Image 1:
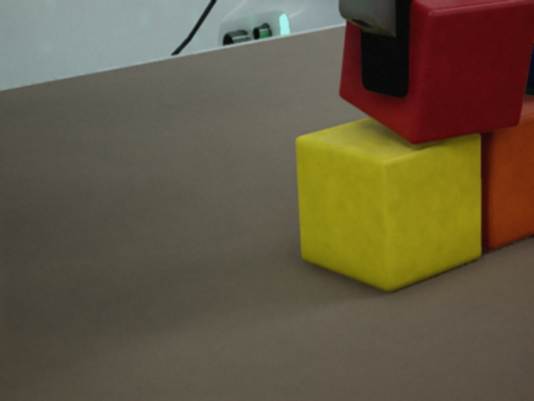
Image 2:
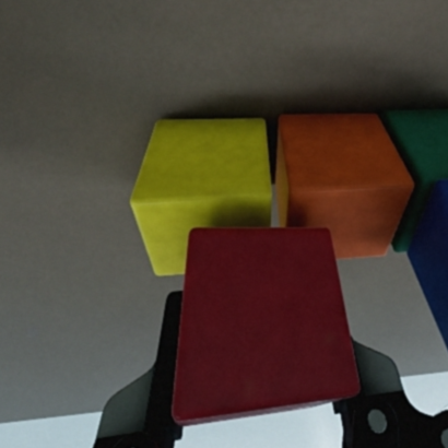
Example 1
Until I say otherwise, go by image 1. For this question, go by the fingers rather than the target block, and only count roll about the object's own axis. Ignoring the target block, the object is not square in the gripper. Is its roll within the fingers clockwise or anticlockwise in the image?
Clockwise

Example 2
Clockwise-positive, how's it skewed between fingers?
+10.1°

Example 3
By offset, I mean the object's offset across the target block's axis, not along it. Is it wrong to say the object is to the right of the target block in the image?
No

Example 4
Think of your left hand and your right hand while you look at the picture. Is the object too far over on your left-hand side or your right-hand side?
It's too far over on the right-hand side.

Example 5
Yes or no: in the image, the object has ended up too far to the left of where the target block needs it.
No

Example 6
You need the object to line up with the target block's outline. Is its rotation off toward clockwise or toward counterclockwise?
It's off toward clockwise.

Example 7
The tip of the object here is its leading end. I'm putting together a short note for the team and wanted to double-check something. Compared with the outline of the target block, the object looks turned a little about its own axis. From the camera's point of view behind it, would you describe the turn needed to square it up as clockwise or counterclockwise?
Counterclockwise

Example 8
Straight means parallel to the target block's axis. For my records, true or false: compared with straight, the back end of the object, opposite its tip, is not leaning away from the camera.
True

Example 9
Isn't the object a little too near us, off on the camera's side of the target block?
No

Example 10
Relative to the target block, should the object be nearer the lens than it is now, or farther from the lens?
Nearer

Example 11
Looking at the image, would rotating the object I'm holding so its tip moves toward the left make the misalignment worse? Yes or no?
Yes

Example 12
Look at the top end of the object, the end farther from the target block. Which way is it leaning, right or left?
Right

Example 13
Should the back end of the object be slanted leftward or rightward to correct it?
It should be slanted leftward.
